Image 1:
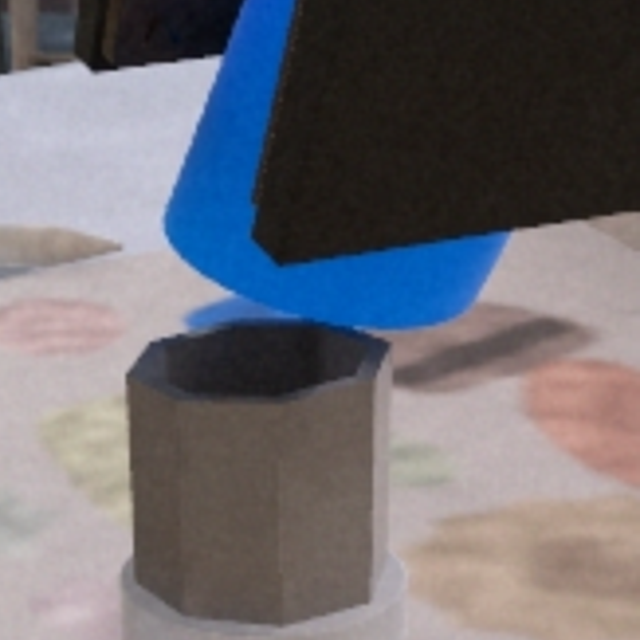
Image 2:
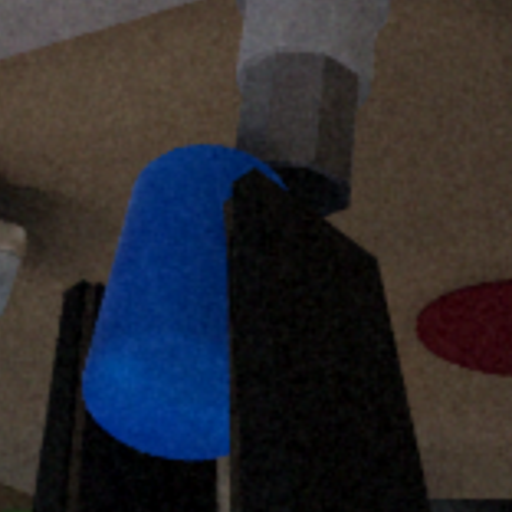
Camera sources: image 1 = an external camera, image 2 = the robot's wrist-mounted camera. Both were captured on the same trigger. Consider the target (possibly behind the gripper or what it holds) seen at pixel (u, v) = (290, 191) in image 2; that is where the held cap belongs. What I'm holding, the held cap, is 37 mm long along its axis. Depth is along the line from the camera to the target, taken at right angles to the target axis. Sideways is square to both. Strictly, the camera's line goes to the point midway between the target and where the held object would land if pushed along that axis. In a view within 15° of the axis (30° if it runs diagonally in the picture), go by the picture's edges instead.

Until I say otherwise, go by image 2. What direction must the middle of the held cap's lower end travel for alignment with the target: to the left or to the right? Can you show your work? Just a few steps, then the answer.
Leading end at (212, 208), target at (290, 191)
Gap along the axis ≈ 4.8 mm
Pushed straight on, it lands at (216, 180)
Its miss has a component of 75.5 px to the left
Scale that way ≈ 6.65 px/mm
Offset = 75.5 / 6.65 = 11.4 mm
=> right
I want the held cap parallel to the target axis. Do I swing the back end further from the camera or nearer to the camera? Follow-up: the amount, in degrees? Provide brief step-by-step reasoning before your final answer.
If it were straight, the held cap would be seen about 62° from end-on
It's seen about 41° from end-on
Its back end leans 62 - 41 = 21° nearer to the camera, so its leading end points further from the camera
=> further, 21 deg
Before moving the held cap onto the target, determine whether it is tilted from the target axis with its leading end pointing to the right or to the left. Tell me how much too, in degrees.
0 deg
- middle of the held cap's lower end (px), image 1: (314, 254)
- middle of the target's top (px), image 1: (255, 359)
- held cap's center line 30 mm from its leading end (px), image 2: (184, 361)
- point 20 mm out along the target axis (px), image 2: (276, 314)
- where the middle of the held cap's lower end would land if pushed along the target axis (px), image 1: (314, 309)
